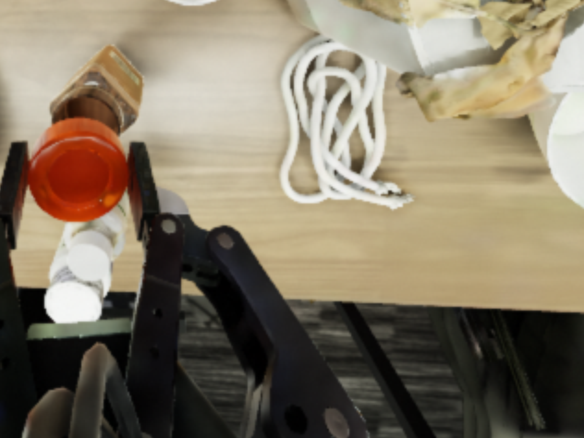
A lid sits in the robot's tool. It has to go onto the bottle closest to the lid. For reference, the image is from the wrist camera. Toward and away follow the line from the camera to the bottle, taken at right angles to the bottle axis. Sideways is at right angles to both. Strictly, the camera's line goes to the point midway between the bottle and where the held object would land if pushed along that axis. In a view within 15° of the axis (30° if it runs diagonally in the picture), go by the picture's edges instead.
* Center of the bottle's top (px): (85, 127)
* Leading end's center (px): (78, 161)
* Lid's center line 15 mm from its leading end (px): (79, 178)
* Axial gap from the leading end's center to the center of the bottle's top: 24 mm
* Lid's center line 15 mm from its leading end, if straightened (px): (71, 179)
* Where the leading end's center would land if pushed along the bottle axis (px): (87, 139)

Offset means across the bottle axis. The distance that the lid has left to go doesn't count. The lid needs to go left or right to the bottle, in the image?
Left

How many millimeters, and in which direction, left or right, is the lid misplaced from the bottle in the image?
4 mm, right

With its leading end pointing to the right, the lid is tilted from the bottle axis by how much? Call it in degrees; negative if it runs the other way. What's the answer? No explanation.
-12

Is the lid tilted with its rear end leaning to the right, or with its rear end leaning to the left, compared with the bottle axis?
Right

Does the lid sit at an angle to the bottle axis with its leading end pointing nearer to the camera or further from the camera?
Further

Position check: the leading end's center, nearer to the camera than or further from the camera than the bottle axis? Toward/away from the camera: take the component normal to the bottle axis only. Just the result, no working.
Further

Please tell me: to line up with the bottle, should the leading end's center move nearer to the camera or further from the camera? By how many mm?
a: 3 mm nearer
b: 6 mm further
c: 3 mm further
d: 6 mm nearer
d
